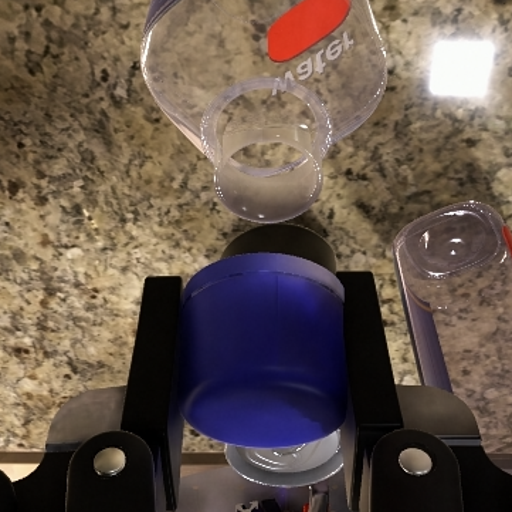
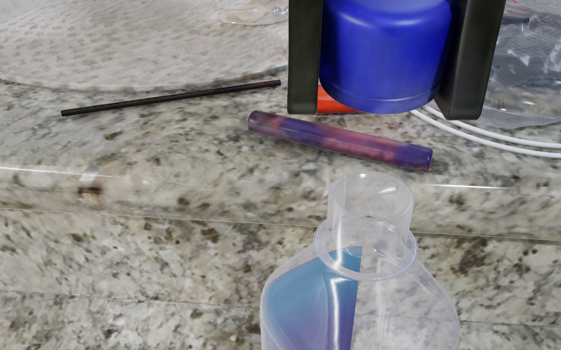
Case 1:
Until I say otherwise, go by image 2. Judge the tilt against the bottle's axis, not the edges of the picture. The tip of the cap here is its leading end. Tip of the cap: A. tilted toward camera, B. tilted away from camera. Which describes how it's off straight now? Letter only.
B

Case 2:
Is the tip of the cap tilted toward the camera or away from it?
away

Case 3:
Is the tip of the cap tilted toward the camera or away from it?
away

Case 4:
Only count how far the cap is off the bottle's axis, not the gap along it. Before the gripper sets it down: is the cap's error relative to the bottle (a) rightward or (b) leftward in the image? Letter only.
b
